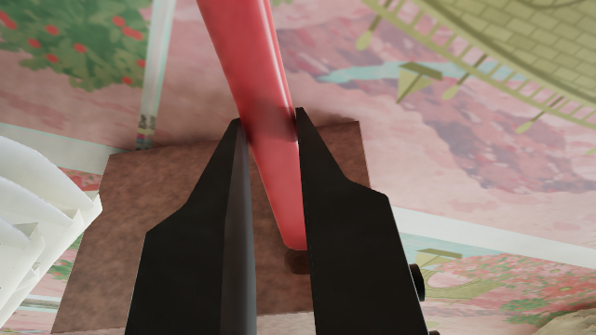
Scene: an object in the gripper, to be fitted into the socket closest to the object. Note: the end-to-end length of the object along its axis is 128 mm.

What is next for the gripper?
Move the object 0.0039 m toward the camera. Then guide it straight in.
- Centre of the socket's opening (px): (312, 258)
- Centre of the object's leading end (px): (307, 246)
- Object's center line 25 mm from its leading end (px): (296, 210)
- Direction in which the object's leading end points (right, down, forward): [0.15, 0.60, 0.79]
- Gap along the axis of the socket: 0.0015 m
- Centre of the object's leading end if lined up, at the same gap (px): (311, 256)
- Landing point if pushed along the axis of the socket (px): (307, 248)
